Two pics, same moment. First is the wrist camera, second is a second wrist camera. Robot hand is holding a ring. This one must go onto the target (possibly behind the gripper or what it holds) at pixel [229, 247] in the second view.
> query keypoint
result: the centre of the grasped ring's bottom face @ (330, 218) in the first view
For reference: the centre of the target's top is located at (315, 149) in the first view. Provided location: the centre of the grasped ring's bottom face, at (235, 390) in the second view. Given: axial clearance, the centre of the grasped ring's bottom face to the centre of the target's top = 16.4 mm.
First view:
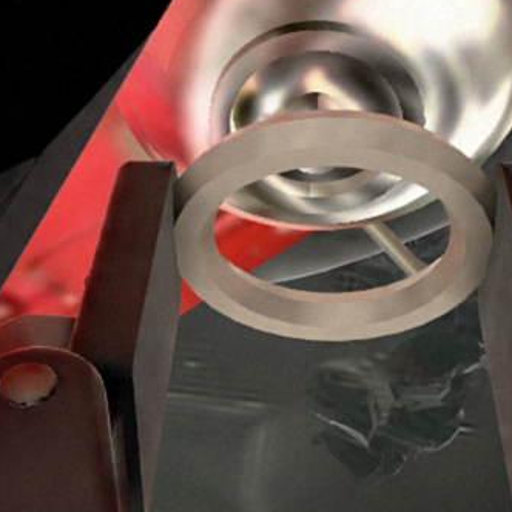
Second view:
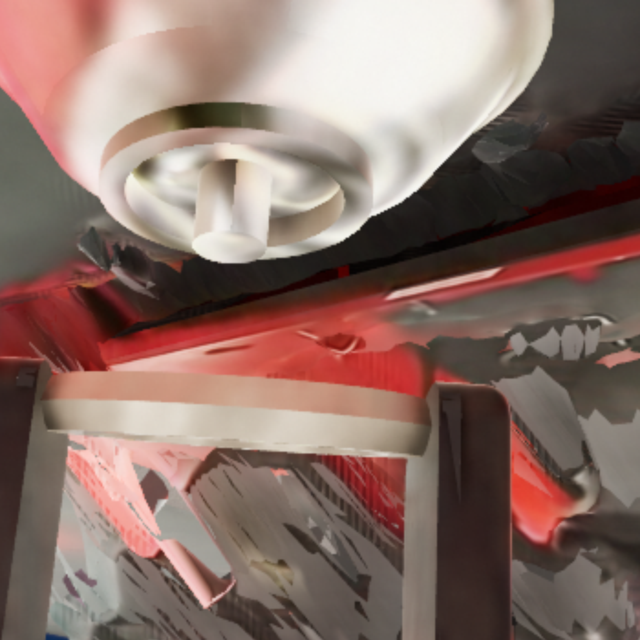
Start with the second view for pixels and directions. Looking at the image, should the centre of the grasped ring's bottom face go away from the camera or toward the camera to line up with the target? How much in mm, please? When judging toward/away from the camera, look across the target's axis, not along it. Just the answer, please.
away, 0.5 mm

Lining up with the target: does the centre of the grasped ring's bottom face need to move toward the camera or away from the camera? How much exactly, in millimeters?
away, 0.5 mm

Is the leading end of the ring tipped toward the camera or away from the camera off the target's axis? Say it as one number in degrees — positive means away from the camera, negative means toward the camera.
-14

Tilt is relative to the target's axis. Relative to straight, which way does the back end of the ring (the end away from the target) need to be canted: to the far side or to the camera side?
Camera side

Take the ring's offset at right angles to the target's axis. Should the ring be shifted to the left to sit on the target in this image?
Yes

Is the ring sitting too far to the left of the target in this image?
No

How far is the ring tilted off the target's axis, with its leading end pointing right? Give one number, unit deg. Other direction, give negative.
-1

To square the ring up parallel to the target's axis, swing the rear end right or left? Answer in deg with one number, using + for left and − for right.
1
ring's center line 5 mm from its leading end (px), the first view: (330, 250)
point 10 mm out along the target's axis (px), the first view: (314, 191)
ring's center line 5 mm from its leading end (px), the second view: (232, 439)
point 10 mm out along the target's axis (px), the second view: (221, 333)
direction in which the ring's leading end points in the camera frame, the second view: [0.07, -1.00, 0.06]
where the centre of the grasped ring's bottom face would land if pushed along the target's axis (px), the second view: (247, 246)
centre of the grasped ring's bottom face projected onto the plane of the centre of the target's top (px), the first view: (330, 147)
